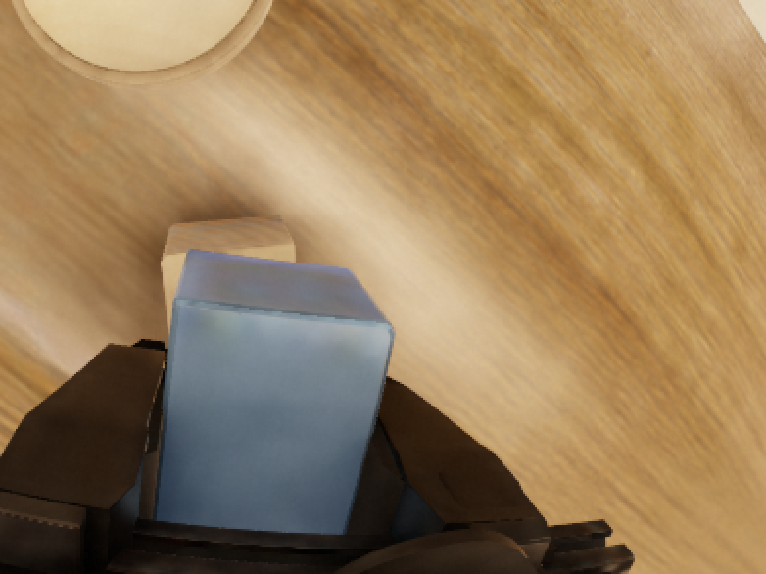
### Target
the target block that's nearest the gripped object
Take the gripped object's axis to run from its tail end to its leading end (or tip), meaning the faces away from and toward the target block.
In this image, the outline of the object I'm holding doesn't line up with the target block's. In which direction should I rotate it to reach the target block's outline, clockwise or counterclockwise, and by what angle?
Counterclockwise, 11°.
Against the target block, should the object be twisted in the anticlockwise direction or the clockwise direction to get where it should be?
anticlockwise
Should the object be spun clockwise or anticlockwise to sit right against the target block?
anticlockwise
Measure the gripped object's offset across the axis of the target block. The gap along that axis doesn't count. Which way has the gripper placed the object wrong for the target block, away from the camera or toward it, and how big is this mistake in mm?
Toward the camera, 5 mm.
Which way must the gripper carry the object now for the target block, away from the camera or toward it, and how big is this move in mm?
Away from the camera, 5 mm.
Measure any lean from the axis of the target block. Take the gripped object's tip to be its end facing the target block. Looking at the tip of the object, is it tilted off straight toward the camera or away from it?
Away
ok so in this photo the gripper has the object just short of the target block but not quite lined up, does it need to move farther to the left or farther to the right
farther to the left
